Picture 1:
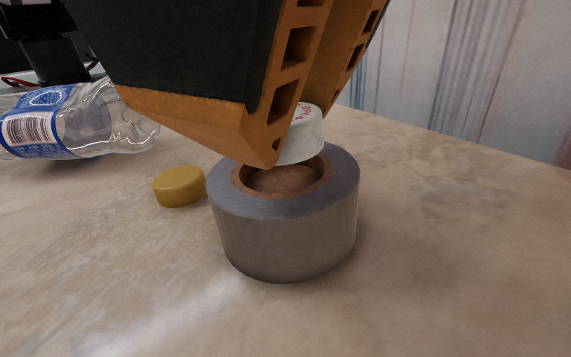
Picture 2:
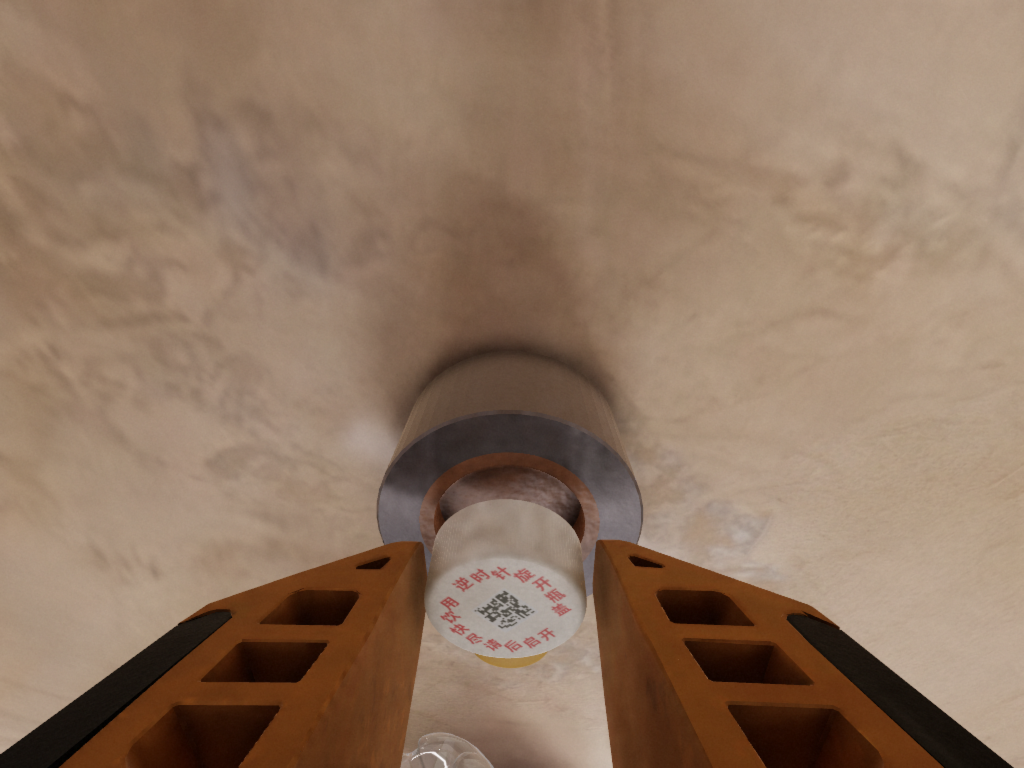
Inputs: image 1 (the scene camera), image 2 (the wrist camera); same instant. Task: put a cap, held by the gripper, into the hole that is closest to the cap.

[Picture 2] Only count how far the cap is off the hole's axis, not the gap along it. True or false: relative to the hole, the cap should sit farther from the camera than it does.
True
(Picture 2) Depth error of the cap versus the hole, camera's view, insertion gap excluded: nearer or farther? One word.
nearer
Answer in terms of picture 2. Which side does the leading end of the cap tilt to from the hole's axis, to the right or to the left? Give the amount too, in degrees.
0 degrees
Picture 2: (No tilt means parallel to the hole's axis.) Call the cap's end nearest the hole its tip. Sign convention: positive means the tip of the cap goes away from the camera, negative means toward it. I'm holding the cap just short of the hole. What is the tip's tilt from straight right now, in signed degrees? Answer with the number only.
-2
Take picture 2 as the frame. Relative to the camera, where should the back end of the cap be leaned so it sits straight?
Toward the camera
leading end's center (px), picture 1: (283, 146)
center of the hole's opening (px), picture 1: (281, 168)
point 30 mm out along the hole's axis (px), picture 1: (273, 91)
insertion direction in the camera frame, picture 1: [0.09, 0.84, 0.53]
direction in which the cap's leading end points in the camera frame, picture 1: [0.11, 0.85, 0.51]
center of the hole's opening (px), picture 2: (509, 526)
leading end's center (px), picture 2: (507, 555)
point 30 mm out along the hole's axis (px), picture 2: (505, 655)
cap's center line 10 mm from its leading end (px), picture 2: (505, 597)
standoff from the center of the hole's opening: 9.7 mm
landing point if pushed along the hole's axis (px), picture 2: (508, 521)
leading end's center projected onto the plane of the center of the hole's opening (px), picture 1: (285, 168)
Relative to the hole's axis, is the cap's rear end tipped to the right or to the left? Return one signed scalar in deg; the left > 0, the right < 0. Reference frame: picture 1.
+1
